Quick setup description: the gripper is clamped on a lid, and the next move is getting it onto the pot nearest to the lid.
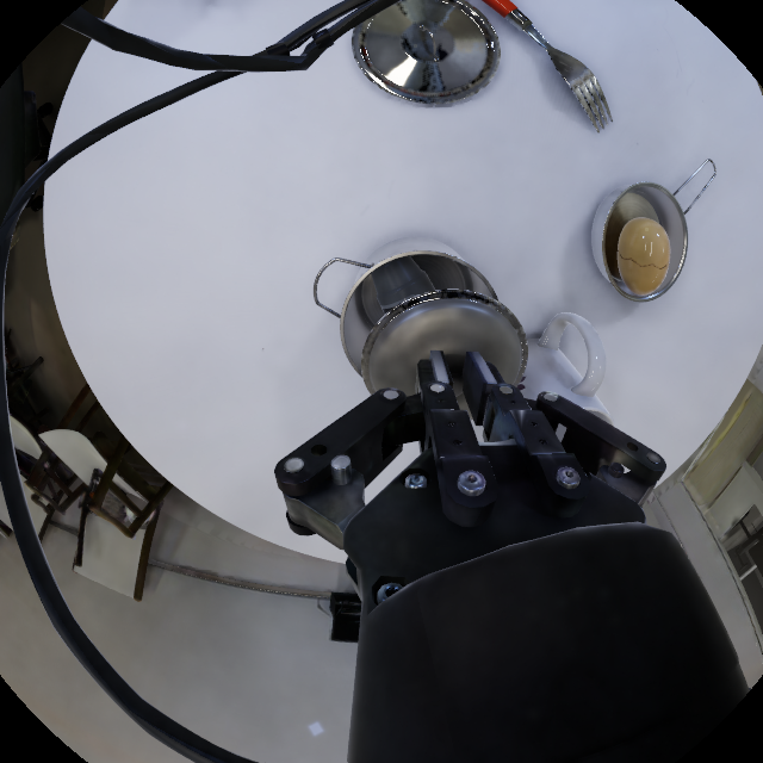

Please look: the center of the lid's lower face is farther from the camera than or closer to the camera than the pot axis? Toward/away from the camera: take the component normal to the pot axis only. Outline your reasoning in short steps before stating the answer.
Leading end at (446, 367), pot at (422, 332)
Gap along the axis ≈ 13.2 mm
Pushed straight on, it lands at (443, 355)
Its miss has a component of 27.7 px farther from the camera
Scale that way ≈ 1.52 px/mm
Offset = 27.7 / 1.52 = 18.2 mm
Answer: Farther

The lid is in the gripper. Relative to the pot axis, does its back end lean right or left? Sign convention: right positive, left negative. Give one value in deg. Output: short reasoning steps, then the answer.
Leading end at (446, 367)
10 mm back along its center line: (449, 378)
If it were straight, that would be at (449, 376)
The difference has a component of 0.7 px left
At about 1.85 px/mm, that's 0.7 / 1.85 = 0.4 mm
Its back end leans asin(0.4 / 10) = 2° that way, so its leading end points right
Answer: -2

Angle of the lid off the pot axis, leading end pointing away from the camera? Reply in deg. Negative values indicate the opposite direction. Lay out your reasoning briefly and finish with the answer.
If it were straight, the lid would be seen about 32° from end-on
It's seen about 39° from end-on
Its back end leans 39 - 32 = 7° farther from the camera, so its leading end points closer to the camera
Answer: -7

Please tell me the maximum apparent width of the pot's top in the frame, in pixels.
163

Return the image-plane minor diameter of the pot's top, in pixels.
148

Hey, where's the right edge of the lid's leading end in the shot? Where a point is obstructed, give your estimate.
(528, 349)

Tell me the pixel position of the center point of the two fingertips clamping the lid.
(451, 368)

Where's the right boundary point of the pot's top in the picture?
(502, 312)

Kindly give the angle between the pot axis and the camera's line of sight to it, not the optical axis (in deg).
26
